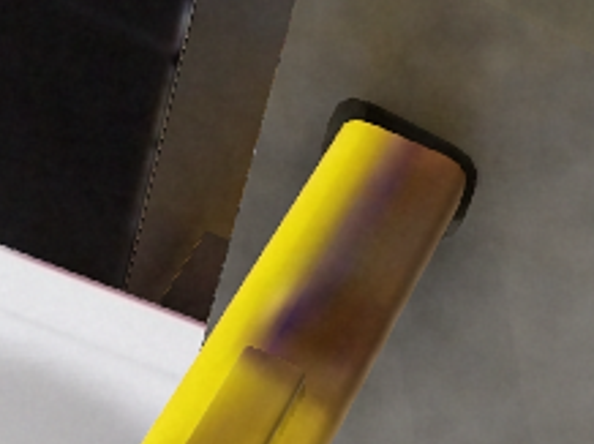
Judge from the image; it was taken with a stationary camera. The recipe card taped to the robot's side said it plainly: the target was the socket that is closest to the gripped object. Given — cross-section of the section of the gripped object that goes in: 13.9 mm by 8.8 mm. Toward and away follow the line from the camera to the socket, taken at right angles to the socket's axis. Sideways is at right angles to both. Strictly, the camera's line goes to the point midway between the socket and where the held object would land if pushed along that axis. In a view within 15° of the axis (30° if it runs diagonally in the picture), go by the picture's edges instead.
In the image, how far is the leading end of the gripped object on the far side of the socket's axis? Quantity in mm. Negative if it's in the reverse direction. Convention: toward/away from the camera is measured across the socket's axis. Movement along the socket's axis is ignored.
-4
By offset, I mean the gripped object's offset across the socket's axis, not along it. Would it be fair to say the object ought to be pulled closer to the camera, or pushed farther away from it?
pushed
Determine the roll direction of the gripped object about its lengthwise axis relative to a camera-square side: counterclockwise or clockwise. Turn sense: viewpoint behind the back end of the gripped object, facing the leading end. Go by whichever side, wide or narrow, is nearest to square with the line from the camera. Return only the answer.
counterclockwise
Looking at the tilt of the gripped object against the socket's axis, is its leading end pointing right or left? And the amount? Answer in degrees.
7.2° left
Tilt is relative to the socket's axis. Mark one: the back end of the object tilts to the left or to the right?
right
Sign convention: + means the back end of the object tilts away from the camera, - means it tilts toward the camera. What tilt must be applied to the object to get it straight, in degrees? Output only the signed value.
-5.6
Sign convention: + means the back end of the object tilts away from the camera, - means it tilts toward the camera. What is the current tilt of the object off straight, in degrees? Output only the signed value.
+5.6
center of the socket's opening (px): (396, 169)
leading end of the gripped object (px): (405, 158)
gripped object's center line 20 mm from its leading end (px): (331, 285)
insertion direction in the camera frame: [0.41, -0.55, 0.73]
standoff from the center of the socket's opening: 3 mm
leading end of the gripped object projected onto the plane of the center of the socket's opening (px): (415, 147)
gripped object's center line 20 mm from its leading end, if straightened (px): (320, 258)
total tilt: 9.1°
